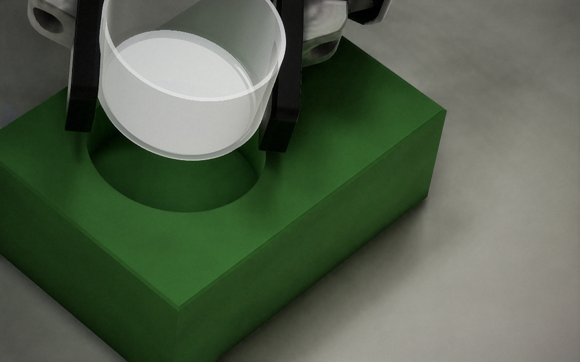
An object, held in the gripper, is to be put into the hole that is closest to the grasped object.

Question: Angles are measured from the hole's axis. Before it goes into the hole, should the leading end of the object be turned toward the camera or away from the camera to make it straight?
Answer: toward

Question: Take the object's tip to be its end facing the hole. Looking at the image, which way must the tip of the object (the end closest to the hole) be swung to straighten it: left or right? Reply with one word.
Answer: right

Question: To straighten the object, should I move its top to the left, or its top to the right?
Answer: Top to the left

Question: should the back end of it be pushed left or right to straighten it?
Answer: left

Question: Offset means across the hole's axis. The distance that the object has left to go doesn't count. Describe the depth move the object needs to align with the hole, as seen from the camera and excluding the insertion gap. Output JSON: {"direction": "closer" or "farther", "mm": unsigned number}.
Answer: {"direction": "closer", "mm": 7}
